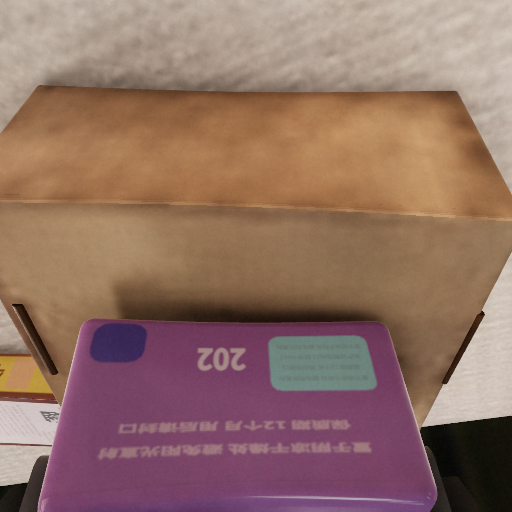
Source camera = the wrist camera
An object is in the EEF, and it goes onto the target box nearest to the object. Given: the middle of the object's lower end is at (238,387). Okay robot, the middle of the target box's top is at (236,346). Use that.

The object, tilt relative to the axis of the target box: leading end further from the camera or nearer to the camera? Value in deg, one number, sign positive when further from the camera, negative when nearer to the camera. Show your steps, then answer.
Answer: If it were straight, the object would be seen about 60° from end-on
It's seen about 57° from end-on
Its back end leans 60 - 57 = 3° nearer to the camera, so its leading end points further from the camera
Final answer: 3

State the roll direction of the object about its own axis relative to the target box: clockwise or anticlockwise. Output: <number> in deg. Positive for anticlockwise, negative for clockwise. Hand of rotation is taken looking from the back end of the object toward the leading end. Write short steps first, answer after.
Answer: Across its leading end, its midline runs from (108,389) to (365,385)
Matched to the target box, that would run from (108,390) to (365,384)
So it's rolled about 1° clockwise
Final answer: -1

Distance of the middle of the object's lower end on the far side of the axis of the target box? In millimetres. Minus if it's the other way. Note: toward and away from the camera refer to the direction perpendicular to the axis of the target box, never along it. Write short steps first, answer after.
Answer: Leading end at (238,387), target box at (236,346)
Gap along the axis ≈ 5.1 mm
Pushed straight on, it lands at (239,370)
Its miss has a component of 23.4 px further from the camera
Scale that way ≈ 2.13 px/mm
Offset = 23.4 / 2.13 = 11.0 mm
Final answer: 11.0

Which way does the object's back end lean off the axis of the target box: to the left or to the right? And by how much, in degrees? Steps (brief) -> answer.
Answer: Leading end at (238,387)
20 mm back along its center line: (238,461)
If it were straight, that would be at (230,463)
The difference has a component of 7.2 px to the right
At about 4.27 px/mm, that's 7.2 / 4.27 = 1.7 mm
Its back end leans asin(1.7 / 20) = 5° that way, so its leading end points to the left
Final answer: 5° right

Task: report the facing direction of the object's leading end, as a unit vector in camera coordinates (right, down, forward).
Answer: [-0.03, -0.67, 0.74]

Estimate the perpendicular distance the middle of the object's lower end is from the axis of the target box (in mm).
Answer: 11.1

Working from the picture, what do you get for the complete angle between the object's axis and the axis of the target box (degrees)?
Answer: 6
